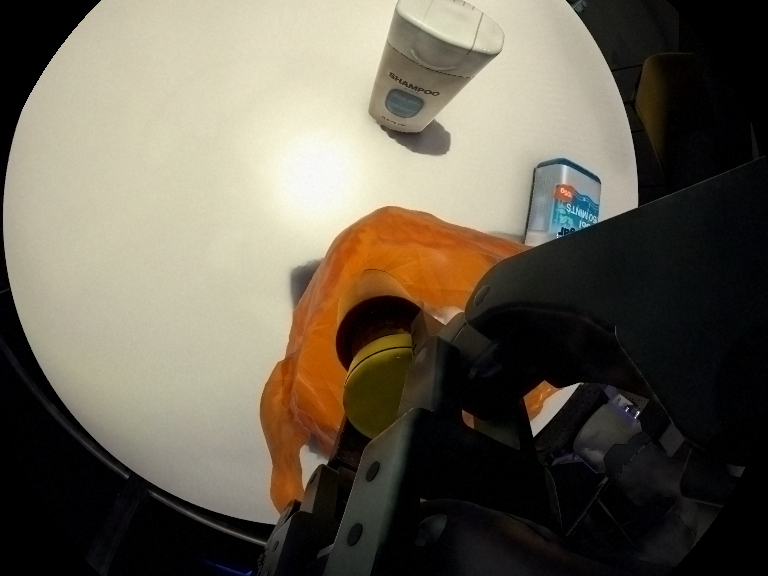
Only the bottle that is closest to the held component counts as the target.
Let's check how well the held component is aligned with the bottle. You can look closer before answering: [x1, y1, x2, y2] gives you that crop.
[330, 310, 480, 460]
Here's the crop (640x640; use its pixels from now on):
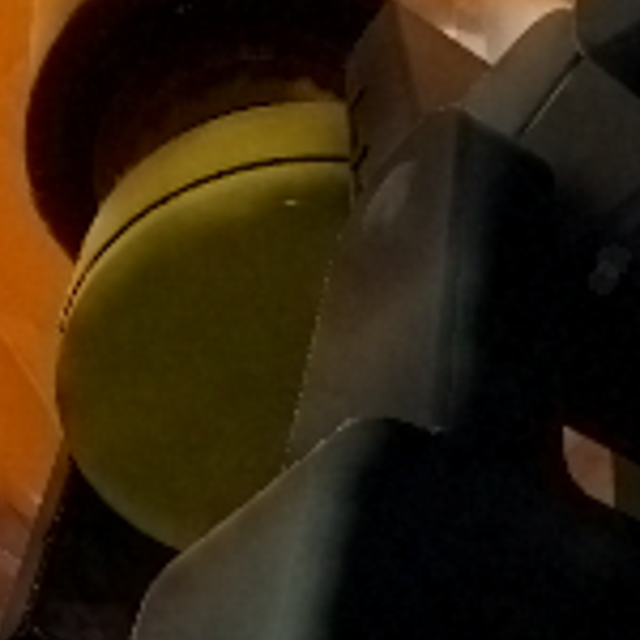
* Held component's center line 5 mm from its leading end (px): [305, 340]
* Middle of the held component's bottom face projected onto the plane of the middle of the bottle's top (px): [275, 233]
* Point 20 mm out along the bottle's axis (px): [317, 367]
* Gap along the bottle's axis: 13.6 mm
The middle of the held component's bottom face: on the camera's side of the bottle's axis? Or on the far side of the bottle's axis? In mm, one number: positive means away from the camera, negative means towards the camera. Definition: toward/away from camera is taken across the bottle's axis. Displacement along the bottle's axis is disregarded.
-2.0
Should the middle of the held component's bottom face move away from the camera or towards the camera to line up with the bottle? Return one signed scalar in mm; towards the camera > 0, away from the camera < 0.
-2.0
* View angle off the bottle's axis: 32 deg
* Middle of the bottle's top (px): [275, 251]
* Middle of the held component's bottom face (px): [302, 307]
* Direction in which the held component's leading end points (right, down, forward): [0.00, -0.25, 0.97]
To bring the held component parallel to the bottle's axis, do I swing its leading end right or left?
Left
